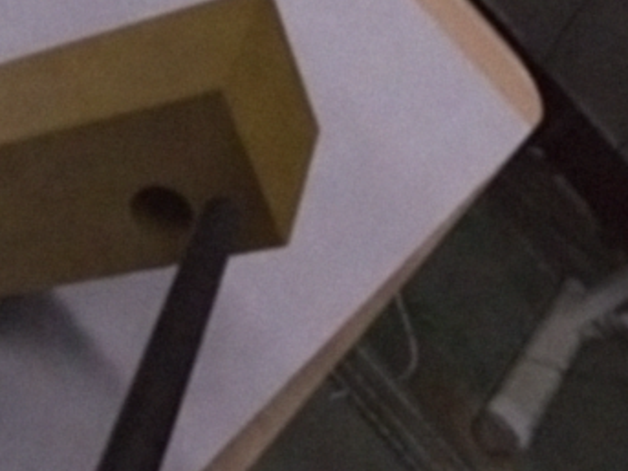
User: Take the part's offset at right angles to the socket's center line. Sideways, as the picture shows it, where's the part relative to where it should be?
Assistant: Too far right
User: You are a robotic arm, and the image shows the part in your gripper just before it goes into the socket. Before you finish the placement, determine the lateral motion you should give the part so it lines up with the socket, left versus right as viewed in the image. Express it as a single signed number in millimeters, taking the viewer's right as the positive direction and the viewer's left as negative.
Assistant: -5.5 mm
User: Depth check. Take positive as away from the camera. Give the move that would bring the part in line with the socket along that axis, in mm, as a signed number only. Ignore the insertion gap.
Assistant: +4.9
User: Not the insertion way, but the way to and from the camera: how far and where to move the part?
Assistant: 4.9 mm farther from the camera
